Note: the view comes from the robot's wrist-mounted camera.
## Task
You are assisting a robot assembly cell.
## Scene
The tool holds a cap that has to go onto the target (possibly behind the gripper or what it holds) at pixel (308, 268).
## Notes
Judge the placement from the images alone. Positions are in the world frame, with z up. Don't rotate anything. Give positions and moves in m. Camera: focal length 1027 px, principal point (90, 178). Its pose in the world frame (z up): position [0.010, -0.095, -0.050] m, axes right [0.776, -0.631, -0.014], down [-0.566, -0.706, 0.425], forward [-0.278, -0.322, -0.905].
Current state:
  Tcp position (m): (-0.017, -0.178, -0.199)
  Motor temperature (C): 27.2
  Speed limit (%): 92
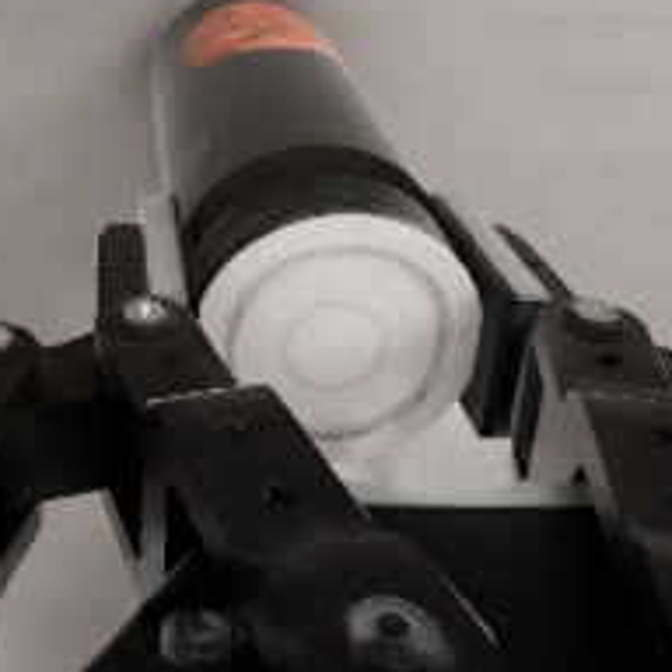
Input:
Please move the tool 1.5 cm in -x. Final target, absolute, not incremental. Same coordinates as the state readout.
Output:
(-0.032, -0.178, -0.199)

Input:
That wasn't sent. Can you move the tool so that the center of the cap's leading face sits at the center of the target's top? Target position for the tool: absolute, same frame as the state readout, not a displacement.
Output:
(-0.016, -0.175, -0.201)
